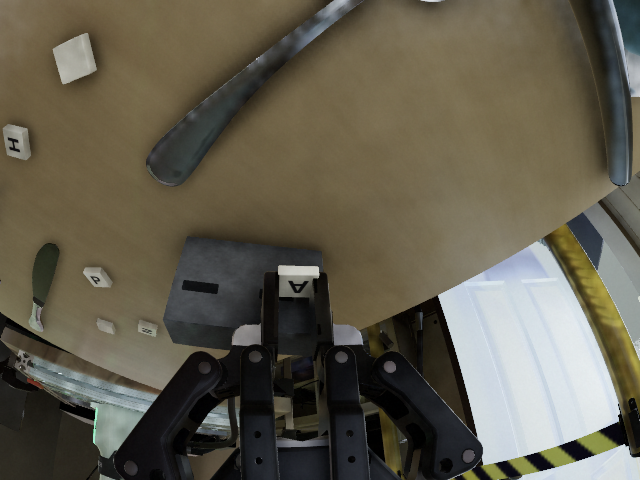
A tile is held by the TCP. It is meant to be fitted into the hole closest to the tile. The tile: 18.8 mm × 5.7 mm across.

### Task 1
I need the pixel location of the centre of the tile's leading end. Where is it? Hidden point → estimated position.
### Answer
(296, 293)
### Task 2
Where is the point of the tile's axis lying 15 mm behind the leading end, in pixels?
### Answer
(298, 275)
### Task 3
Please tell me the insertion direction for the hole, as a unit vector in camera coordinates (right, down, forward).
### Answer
[-0.22, 0.69, 0.69]
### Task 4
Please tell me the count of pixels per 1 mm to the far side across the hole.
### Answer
1.6
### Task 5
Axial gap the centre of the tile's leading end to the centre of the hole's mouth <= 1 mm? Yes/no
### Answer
No
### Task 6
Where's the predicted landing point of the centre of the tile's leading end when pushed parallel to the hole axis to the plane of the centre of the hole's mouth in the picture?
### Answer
(294, 300)
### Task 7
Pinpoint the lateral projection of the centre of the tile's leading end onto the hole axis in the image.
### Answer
(279, 287)
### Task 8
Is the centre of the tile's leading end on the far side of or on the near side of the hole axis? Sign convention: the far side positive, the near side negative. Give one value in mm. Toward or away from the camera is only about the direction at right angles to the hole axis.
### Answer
-0.7
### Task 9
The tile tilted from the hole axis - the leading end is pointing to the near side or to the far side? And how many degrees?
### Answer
Far side, 1 degree
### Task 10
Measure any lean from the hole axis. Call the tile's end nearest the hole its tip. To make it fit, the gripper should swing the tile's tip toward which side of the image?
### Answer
Left
